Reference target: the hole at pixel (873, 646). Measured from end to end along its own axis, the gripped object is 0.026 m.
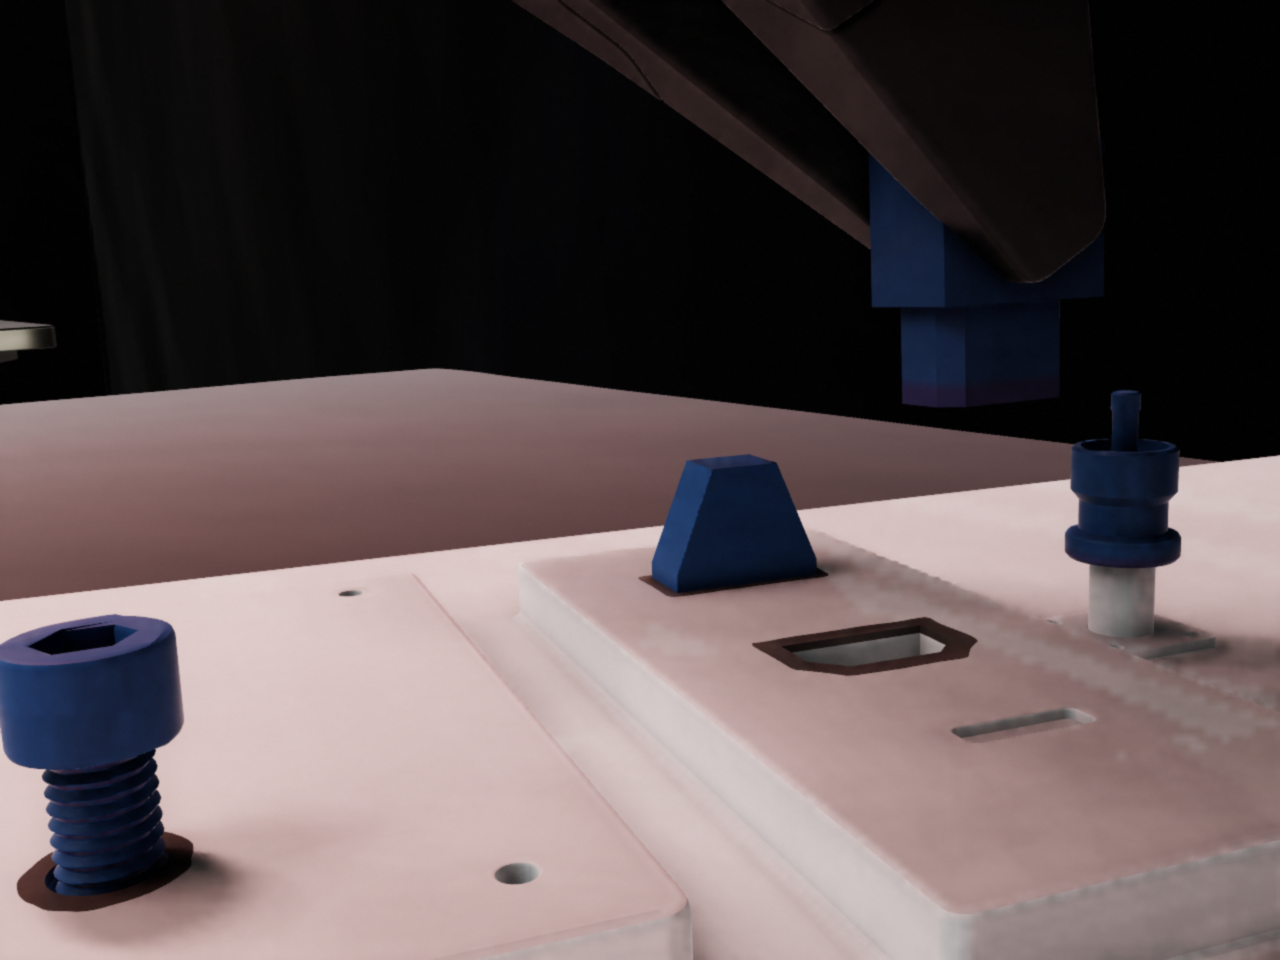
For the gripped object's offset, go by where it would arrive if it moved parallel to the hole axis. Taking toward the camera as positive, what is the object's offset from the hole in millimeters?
2.2 mm
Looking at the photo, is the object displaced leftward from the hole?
No
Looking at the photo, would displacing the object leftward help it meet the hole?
Yes
